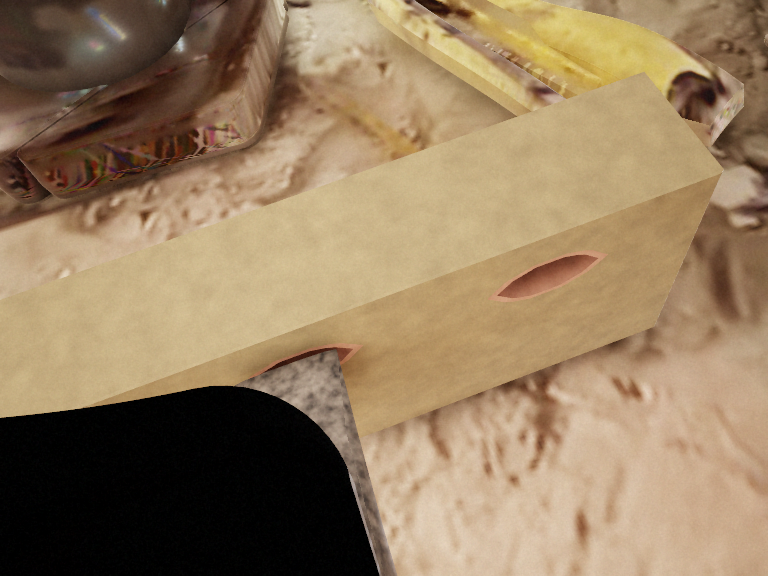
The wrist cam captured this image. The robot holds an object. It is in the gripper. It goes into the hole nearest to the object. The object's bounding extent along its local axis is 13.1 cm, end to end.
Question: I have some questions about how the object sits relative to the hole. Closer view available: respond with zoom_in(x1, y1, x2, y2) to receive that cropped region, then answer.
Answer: zoom_in(130, 210, 400, 480)
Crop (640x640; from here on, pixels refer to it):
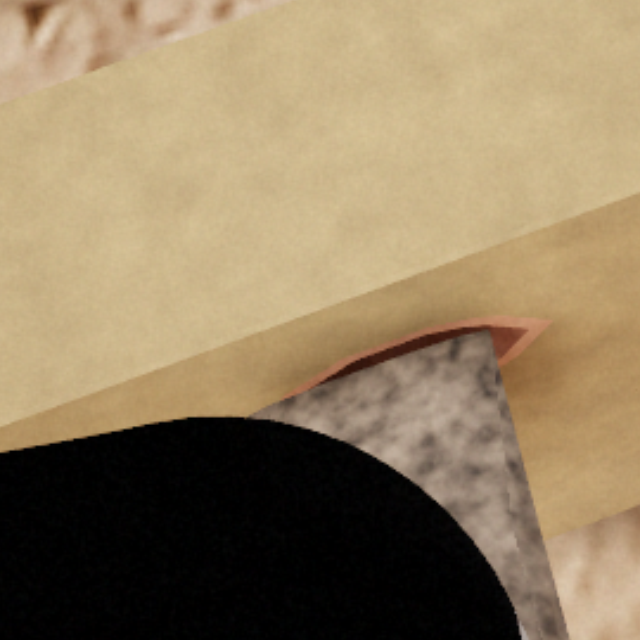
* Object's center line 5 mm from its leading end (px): (380, 418)
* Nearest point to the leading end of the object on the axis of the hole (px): (409, 391)
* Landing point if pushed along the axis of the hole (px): (362, 356)
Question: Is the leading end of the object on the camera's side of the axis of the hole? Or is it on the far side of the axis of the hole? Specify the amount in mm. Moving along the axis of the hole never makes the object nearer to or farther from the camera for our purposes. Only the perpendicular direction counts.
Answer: Camera's side, 6.2 mm
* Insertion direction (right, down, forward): [-0.32, -0.79, 0.52]
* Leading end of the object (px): (367, 372)
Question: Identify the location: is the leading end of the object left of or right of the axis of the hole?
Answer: Left
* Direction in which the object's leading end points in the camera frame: [-0.31, -0.78, 0.55]
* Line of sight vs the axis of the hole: 62.8 degrees
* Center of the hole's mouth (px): (404, 375)
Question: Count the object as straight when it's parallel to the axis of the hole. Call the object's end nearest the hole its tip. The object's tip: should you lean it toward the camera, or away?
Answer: toward
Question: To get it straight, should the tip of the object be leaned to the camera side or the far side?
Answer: Lean it 2.0° to the camera side.
